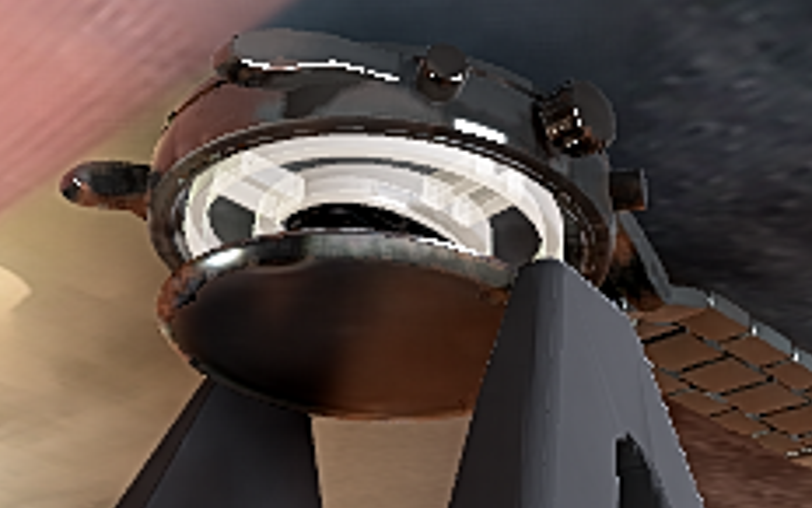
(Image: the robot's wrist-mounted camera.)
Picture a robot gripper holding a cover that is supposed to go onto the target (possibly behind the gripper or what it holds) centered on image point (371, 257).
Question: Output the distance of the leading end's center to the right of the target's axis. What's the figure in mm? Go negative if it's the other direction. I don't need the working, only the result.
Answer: 0
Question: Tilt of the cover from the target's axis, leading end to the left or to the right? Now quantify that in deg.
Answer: 0.6° left
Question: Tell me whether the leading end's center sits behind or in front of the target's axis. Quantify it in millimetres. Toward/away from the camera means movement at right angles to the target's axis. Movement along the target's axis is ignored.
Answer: 4 mm behind
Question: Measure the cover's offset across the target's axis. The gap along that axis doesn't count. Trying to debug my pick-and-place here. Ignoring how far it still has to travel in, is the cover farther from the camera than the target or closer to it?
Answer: Farther
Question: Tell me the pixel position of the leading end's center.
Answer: (363, 327)
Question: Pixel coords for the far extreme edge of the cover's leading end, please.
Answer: (356, 404)
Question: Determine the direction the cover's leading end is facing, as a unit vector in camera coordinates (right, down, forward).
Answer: [0.08, -0.85, 0.52]
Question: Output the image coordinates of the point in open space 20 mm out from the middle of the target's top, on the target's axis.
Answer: (352, 460)
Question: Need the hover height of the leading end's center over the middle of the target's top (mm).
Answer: 5
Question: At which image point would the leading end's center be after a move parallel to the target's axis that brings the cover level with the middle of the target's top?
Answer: (367, 277)
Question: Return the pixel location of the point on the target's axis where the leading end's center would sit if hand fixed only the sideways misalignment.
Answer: (366, 309)
